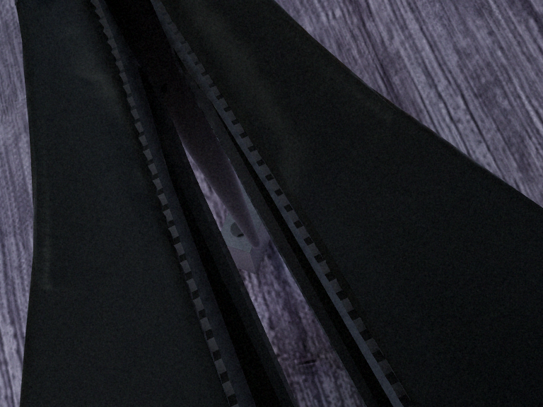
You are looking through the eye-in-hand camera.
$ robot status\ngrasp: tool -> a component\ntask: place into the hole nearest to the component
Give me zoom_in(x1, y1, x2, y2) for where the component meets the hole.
zoom_in(210, 180, 310, 280)
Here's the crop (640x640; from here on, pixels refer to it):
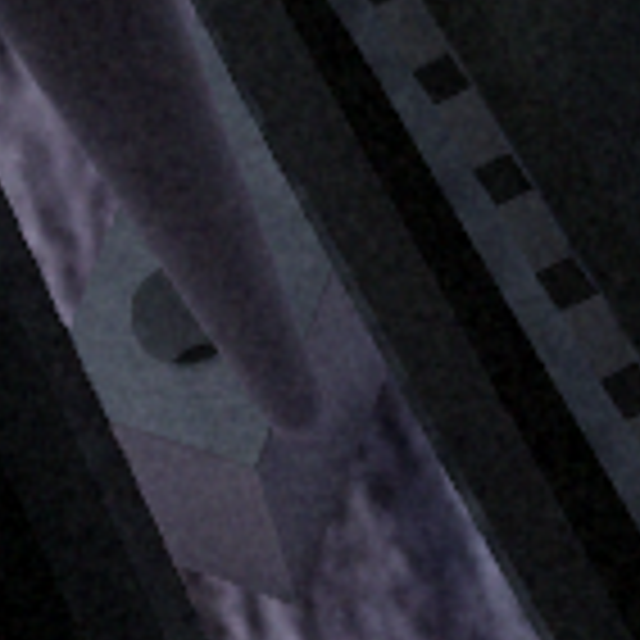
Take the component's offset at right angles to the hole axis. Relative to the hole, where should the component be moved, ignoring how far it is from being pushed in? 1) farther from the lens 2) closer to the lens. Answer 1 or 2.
1
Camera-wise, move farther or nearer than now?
Farther
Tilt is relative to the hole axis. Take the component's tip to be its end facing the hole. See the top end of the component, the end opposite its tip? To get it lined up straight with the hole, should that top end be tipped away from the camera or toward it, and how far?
Away from the camera, 9 degrees.
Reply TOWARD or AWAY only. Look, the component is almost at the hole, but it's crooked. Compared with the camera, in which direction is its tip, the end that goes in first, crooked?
AWAY
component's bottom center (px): x=301, y=418
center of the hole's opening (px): x=184, y=313
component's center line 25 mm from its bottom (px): x=268, y=354
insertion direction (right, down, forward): [0.06, 0.37, 0.93]
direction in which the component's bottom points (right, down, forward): [0.05, 0.21, 0.98]
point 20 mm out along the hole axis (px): x=148, y=202
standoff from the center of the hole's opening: 0.5 mm
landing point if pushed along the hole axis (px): x=302, y=421
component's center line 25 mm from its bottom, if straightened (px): x=266, y=286
